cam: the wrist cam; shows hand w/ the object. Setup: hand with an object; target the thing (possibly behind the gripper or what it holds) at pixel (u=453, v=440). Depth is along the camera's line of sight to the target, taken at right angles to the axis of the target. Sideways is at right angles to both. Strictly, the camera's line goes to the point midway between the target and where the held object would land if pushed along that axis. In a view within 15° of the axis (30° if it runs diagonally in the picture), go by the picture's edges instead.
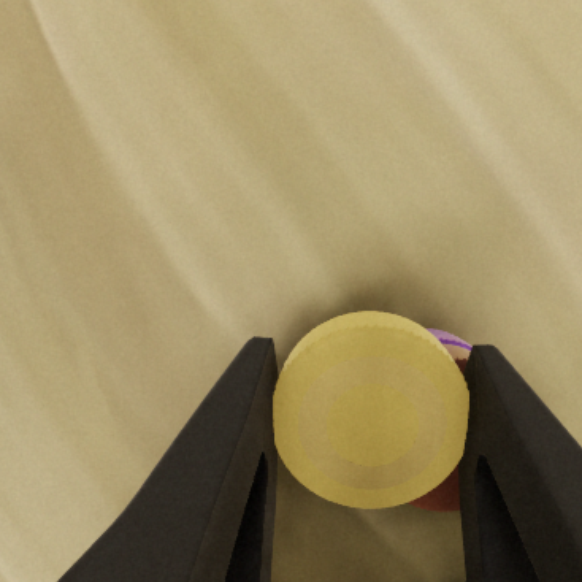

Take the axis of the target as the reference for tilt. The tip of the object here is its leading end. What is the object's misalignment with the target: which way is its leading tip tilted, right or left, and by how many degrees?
Right, 2 degrees
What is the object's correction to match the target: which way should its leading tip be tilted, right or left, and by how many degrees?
Left, 2 degrees
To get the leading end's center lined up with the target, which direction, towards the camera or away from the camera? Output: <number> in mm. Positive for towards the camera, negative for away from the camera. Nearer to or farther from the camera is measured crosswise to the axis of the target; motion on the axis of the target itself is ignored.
-13.3
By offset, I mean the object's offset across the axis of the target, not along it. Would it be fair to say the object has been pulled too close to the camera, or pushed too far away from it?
pulled
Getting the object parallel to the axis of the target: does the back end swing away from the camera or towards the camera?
Towards
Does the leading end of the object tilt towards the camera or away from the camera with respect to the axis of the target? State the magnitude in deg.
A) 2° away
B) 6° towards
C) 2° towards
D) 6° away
B
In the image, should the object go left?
No
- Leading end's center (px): (369, 400)
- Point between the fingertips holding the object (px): (371, 368)
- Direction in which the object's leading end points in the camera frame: [-0.12, -0.11, 0.99]
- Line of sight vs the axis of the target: 24°
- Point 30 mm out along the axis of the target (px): (507, 525)
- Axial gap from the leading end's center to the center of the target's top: 2.5 mm
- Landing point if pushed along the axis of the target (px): (369, 396)
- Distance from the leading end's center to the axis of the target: 16.8 mm
